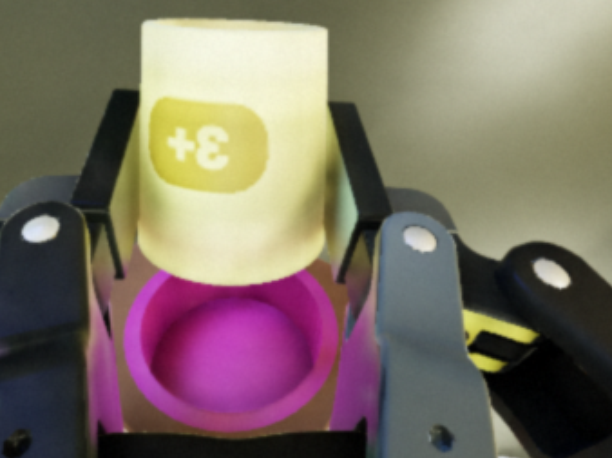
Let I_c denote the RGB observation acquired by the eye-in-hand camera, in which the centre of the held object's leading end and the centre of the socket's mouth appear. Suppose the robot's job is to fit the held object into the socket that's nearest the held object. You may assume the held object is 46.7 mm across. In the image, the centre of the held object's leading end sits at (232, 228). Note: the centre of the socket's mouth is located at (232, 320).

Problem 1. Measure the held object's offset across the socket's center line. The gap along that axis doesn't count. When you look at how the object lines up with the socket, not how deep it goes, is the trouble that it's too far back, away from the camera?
Yes
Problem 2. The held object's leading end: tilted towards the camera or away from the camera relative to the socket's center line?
Towards
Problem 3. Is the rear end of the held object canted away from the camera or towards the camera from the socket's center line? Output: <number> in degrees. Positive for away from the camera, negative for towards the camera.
13
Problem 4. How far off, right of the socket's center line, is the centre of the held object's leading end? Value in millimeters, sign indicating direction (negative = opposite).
0.1
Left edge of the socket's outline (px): (141, 322)
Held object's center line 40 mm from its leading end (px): (235, 67)
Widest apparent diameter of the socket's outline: 182 px
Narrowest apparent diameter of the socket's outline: 157 px
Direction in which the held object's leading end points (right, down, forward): [-0.04, 0.92, 0.40]
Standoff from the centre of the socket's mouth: 27.9 mm
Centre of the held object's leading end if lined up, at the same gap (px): (232, 249)
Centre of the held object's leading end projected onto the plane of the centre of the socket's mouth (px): (232, 298)
